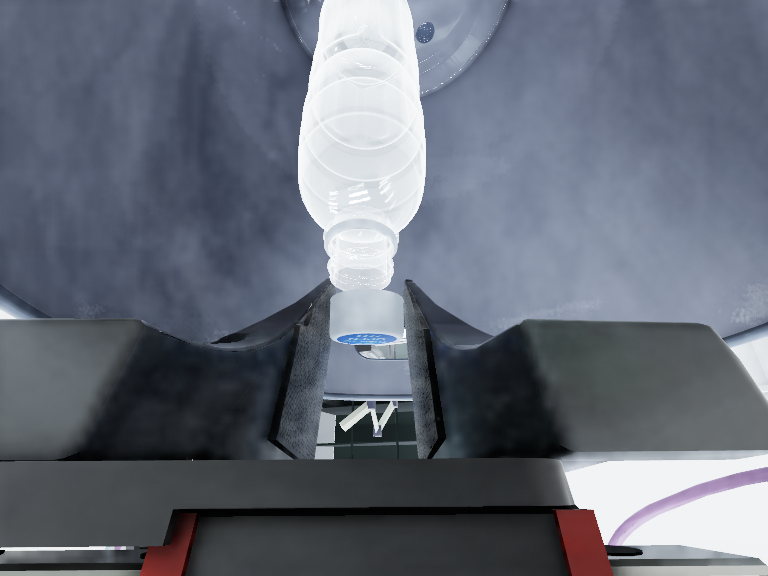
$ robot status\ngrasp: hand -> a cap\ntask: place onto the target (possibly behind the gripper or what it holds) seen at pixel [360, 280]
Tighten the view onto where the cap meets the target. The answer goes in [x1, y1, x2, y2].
[290, 240, 420, 370]
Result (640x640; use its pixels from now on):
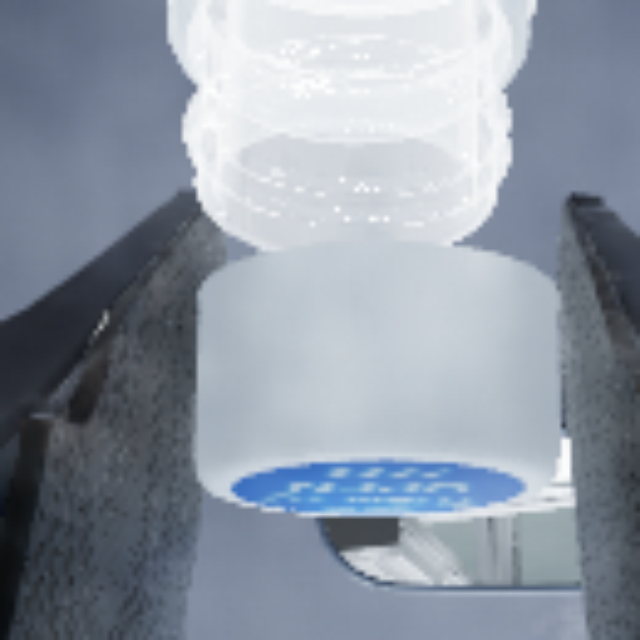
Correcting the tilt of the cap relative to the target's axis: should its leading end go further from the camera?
yes
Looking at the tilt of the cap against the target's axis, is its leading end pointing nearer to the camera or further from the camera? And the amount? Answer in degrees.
nearer, 8°
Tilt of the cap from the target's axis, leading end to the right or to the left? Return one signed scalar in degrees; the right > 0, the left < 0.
0
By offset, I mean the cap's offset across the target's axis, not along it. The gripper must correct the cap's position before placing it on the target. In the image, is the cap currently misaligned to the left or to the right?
To the right
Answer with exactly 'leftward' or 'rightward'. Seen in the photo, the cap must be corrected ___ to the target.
leftward
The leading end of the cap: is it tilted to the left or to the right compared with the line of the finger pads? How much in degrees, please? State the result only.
0°
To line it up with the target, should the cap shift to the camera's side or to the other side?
the camera's side
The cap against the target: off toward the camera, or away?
away
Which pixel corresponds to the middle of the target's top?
(346, 198)
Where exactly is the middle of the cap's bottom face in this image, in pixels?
(379, 300)
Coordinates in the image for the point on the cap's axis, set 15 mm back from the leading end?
(379, 472)
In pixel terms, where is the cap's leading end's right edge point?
(558, 300)
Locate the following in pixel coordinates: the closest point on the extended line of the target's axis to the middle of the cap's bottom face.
(345, 250)
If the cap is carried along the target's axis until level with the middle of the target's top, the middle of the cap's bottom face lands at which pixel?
(379, 250)
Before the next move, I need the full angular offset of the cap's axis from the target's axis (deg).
8°
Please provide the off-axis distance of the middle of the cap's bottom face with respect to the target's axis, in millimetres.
9.6 mm
